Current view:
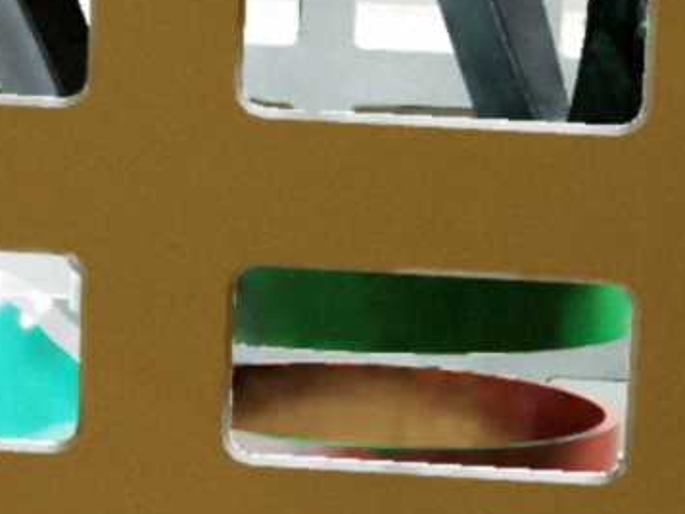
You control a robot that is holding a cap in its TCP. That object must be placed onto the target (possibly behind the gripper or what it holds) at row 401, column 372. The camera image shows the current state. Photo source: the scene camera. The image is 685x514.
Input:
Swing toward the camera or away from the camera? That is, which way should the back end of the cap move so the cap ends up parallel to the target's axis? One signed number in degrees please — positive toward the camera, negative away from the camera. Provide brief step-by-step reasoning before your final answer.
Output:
If it were straight, the cap would be seen about 81° from end-on
It's seen about 83° from end-on
Its back end leans 83 - 81 = 2° away from the camera, so its lower end points toward the camera
=> +2
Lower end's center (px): (350, 315)
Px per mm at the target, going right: 8.3
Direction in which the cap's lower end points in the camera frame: [-0.03, 1.00, 0.08]
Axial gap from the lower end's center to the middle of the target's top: 10.6 mm
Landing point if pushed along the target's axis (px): (346, 402)
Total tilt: 1°
